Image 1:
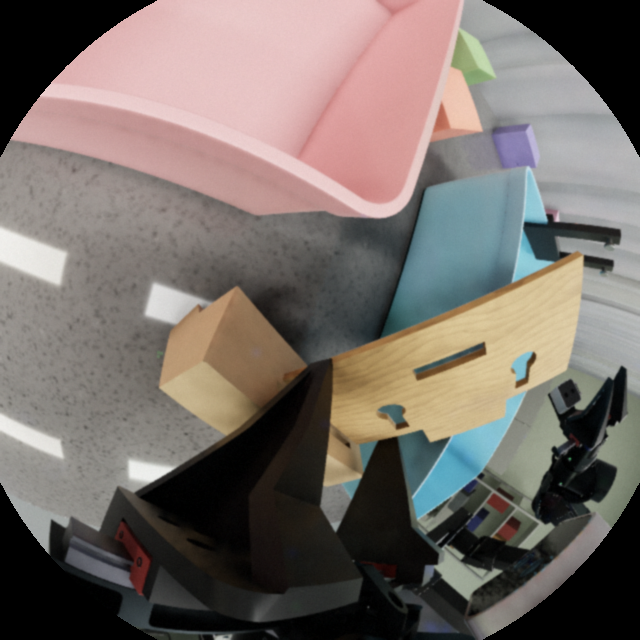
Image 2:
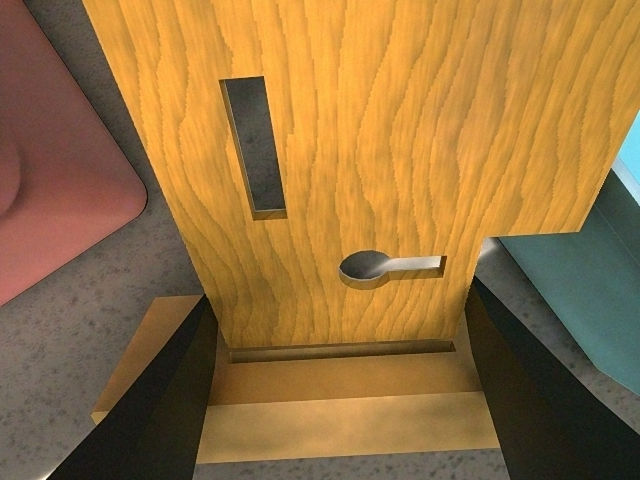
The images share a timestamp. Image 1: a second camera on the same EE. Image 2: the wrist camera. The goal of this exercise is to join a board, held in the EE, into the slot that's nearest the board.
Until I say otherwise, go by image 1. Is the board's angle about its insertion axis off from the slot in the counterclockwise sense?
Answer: No.
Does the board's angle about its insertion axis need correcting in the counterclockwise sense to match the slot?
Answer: Yes.
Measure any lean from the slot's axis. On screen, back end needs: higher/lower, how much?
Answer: Higher, 7°
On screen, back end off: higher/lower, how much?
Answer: Lower, 7°
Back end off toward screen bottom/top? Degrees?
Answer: Toward screen bottom, 7°
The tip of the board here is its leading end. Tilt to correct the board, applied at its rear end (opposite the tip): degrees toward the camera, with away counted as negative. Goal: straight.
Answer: -7°
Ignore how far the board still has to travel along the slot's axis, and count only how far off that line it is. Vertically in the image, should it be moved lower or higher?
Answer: Lower
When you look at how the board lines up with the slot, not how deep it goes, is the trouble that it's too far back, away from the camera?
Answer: Yes
